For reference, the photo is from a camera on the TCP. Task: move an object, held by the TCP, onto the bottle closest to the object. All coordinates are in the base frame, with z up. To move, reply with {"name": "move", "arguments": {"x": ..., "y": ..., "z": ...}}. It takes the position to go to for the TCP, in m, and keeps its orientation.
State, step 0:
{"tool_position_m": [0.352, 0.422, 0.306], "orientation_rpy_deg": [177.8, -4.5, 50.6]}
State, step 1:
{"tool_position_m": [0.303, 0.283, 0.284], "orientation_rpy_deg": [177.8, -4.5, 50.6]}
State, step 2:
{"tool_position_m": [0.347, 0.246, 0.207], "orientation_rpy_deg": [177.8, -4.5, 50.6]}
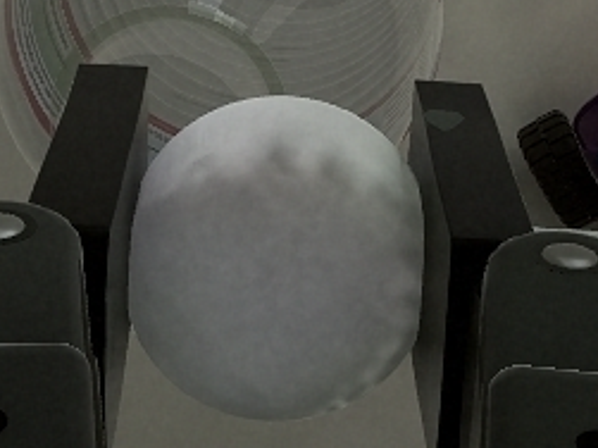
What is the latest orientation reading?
[177.8, -4.5, 50.6]

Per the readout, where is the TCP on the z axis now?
0.207

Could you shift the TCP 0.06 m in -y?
{"name": "move", "arguments": {"x": 0.347, "y": 0.186, "z": 0.207}}
